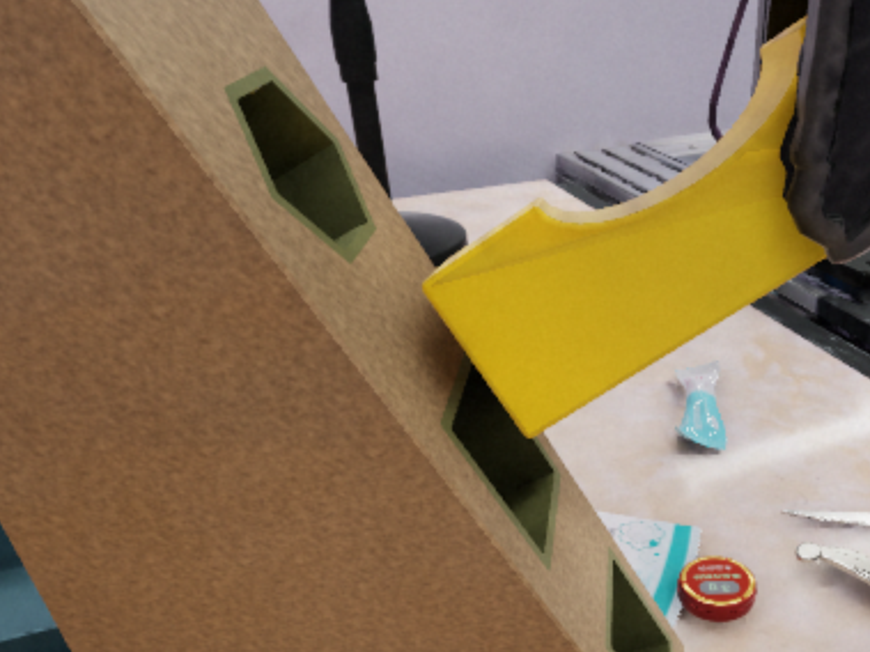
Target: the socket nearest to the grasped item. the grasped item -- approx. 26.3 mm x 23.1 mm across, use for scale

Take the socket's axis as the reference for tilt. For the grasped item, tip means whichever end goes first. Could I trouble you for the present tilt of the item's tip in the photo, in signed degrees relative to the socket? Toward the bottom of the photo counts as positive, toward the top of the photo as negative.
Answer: +7°
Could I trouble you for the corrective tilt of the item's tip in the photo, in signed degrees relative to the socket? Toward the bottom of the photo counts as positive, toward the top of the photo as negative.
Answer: -7°
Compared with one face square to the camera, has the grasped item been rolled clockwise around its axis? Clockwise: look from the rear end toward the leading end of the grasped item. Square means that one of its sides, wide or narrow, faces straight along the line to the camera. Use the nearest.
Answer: No
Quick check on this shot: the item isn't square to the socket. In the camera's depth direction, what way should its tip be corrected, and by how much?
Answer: Away from the camera, 8°
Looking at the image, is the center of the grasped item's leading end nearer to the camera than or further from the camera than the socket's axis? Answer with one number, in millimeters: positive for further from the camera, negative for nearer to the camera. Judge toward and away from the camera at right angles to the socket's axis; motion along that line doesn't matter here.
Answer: -6.4
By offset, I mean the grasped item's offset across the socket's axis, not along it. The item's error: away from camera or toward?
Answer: Toward the camera.
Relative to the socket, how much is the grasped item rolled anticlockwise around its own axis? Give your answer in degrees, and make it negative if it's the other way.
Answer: -10
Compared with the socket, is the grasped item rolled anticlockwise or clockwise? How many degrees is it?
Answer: Clockwise, 10°
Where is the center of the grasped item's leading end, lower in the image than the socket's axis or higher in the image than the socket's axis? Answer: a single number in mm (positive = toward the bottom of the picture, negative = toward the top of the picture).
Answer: -16.5
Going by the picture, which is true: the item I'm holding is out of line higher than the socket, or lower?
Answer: higher
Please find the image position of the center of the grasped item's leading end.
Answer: (482, 348)
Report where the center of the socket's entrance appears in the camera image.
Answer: (509, 452)
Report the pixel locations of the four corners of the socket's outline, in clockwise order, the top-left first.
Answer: (475, 353), (554, 471), (543, 555), (450, 428)
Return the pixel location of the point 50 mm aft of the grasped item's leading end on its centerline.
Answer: (773, 160)
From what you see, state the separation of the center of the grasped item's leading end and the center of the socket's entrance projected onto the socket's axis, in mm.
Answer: 5.9 mm
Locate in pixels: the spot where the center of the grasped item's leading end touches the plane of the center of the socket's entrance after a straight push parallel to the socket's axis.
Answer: (450, 364)
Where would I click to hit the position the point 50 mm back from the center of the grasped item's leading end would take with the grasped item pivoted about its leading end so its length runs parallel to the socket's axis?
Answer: (796, 195)
